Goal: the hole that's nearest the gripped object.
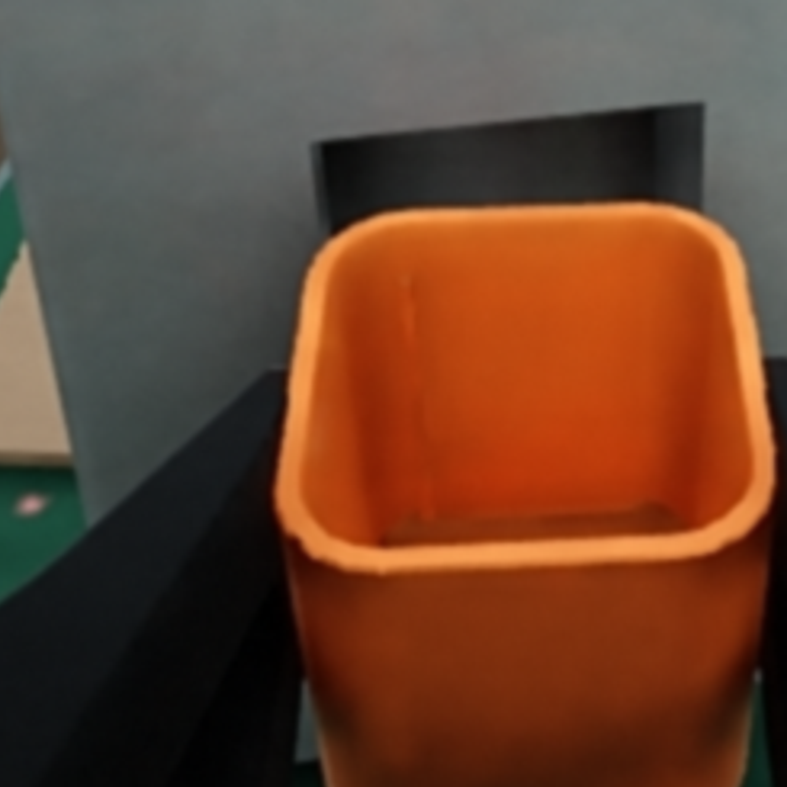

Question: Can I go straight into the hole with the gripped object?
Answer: Not yet. Swing the gripped object's rear end 8° right and 6° toward the camera, pivoting on its leading end. Then push it straight in.
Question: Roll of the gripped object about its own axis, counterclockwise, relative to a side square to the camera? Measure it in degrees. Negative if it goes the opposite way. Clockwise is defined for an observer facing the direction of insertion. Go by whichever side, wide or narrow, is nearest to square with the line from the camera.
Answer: 1
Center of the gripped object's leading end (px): (531, 363)
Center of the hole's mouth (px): (519, 297)
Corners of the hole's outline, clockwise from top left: (309, 141), (705, 100), (697, 429), (346, 479)
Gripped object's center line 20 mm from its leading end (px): (533, 570)
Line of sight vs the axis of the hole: 38°
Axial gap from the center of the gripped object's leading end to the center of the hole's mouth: 8.8 mm
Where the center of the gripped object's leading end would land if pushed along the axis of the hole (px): (517, 298)
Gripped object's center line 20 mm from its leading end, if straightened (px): (568, 544)
